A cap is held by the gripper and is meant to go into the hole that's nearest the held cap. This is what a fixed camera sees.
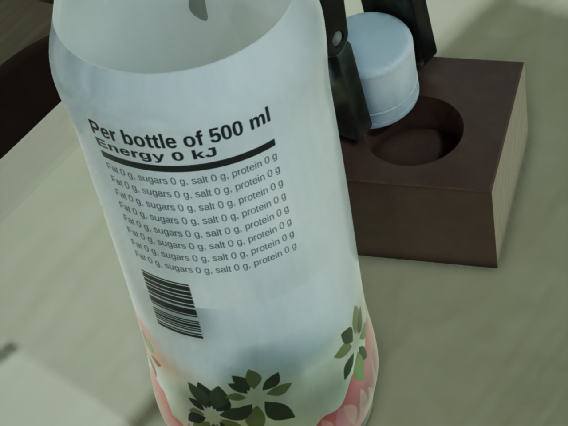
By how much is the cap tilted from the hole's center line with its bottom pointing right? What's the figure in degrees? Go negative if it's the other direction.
1

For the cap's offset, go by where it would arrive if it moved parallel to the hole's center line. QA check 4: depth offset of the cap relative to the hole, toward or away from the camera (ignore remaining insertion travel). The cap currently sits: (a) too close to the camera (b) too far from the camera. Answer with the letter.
b

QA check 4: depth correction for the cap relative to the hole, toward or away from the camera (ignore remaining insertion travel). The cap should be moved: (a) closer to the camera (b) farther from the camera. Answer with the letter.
a

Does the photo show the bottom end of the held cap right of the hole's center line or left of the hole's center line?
left

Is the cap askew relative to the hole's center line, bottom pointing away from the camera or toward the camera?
away
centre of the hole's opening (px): (413, 130)
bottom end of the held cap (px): (372, 94)
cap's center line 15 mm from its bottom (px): (366, 61)
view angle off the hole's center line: 48°
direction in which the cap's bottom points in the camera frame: [0.16, 0.64, 0.76]
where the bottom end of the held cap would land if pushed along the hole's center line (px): (372, 97)
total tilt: 5°
